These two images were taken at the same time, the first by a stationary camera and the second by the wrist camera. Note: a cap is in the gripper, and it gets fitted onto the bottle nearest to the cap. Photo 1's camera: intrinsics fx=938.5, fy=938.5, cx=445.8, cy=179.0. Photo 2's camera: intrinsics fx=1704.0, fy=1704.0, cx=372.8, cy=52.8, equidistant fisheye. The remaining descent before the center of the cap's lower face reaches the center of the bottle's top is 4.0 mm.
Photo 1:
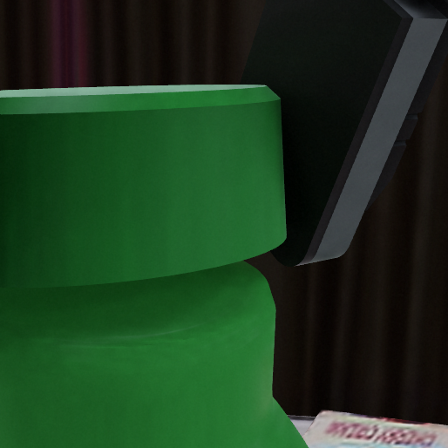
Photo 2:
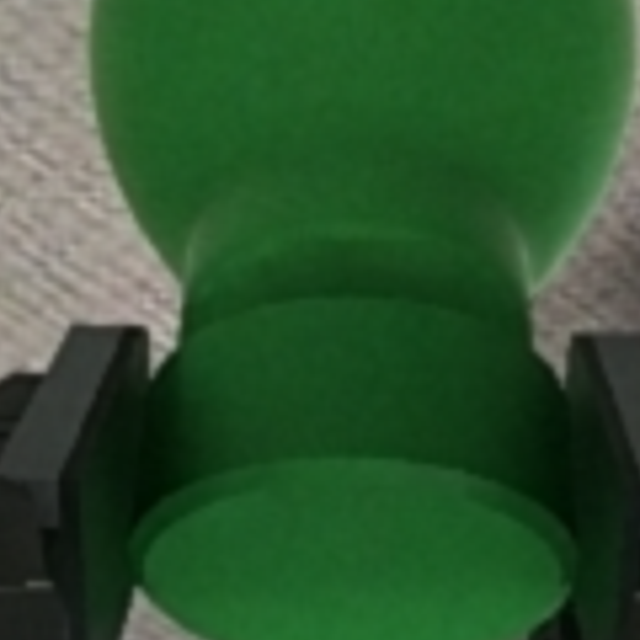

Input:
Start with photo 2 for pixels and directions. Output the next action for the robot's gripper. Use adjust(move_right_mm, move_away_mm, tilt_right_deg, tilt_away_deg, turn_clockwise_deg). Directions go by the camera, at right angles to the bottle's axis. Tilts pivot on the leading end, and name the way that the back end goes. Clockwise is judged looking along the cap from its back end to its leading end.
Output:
adjust(-0.4, -3.2, 0, -10, 0)
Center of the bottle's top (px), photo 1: (123, 287)
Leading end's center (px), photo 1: (107, 245)
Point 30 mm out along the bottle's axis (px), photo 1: (126, 18)
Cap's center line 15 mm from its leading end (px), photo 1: (98, 112)
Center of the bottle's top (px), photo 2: (354, 369)
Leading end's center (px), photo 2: (357, 423)
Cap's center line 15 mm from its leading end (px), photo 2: (353, 563)
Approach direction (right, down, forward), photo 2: [0.01, -0.57, 0.82]
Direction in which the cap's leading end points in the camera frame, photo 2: [0.02, -0.71, 0.71]
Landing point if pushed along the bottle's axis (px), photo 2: (357, 392)
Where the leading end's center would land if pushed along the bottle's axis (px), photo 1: (107, 278)

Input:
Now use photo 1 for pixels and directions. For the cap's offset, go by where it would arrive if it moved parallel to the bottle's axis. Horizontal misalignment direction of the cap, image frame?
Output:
left

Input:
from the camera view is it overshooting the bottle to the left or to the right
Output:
to the left
